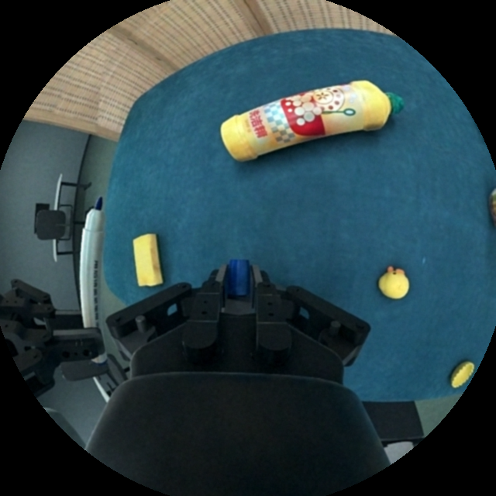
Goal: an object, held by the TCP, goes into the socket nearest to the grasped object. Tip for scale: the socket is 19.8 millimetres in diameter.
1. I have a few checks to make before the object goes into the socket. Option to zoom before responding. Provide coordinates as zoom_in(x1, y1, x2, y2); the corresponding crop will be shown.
zoom_in(180, 230, 280, 330)
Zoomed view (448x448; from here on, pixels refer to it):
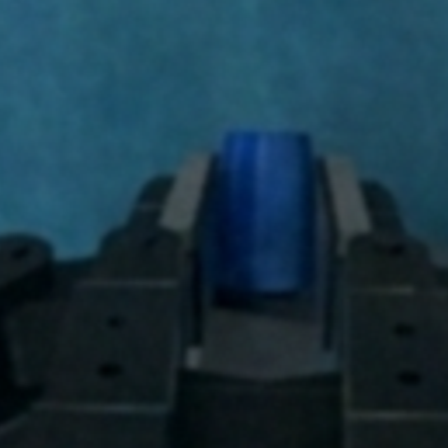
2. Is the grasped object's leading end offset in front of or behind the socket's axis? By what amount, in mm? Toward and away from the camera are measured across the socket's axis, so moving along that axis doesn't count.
in front, 12.3 mm
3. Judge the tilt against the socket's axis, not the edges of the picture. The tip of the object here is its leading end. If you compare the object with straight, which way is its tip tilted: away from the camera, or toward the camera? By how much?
Toward the camera, 14 degrees
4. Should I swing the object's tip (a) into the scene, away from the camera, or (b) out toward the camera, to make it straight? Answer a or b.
a
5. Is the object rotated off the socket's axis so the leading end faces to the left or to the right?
right
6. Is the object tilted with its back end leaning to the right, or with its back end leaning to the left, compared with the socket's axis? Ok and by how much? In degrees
left, 13 degrees
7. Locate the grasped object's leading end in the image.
(264, 282)
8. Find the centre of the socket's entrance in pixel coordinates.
(259, 275)
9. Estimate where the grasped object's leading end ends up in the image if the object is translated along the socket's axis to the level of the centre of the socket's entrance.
(259, 301)
